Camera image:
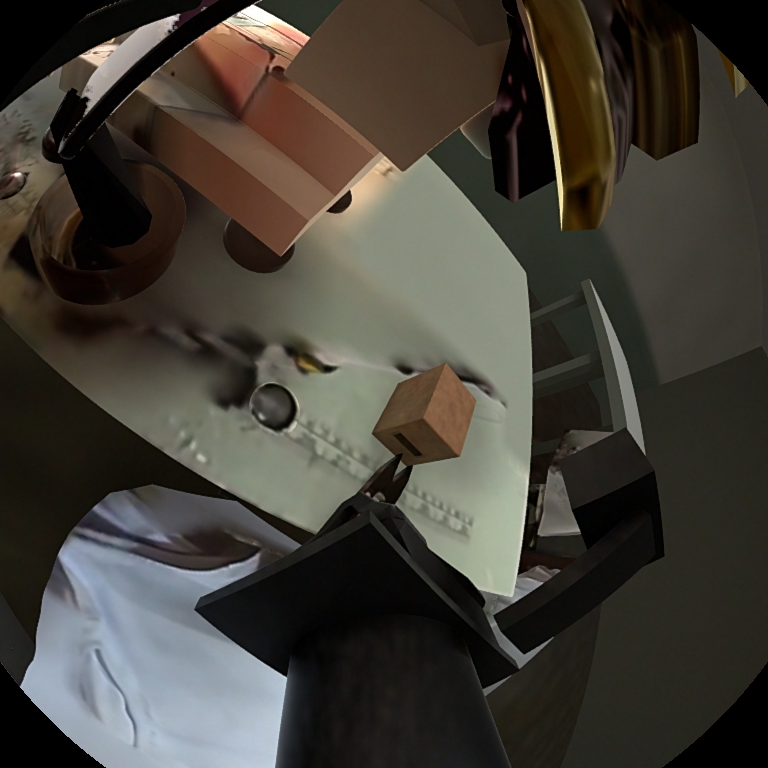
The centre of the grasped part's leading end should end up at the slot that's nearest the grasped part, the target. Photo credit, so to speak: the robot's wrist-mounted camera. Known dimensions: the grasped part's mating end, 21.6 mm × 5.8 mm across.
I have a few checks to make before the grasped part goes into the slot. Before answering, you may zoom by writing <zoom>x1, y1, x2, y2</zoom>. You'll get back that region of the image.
<zoom>340, 410, 480, 550</zoom>
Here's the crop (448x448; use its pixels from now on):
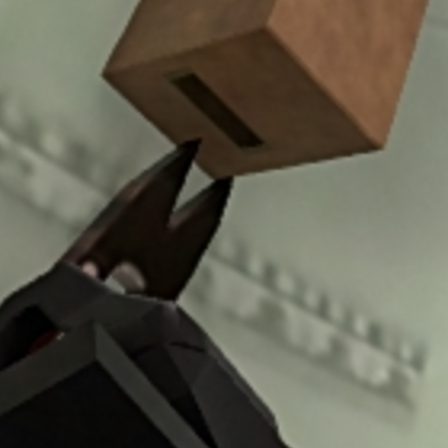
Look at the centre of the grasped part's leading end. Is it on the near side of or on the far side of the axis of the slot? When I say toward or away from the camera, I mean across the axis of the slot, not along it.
Far side
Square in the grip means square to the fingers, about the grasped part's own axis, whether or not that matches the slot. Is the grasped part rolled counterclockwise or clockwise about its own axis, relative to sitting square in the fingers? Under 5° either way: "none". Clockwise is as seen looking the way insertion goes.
none
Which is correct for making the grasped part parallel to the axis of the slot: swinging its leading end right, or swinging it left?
Left
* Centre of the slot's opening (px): (218, 112)
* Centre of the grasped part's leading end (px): (211, 158)
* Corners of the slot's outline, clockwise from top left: (169, 79), (193, 73), (265, 144), (241, 149)
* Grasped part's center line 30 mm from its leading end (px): (130, 265)
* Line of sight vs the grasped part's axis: 58.0°
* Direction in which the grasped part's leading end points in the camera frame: [0.54, -0.55, 0.64]
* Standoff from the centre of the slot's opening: 2.8 mm
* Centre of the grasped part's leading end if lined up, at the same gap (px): (213, 123)
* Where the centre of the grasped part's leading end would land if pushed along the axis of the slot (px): (215, 147)
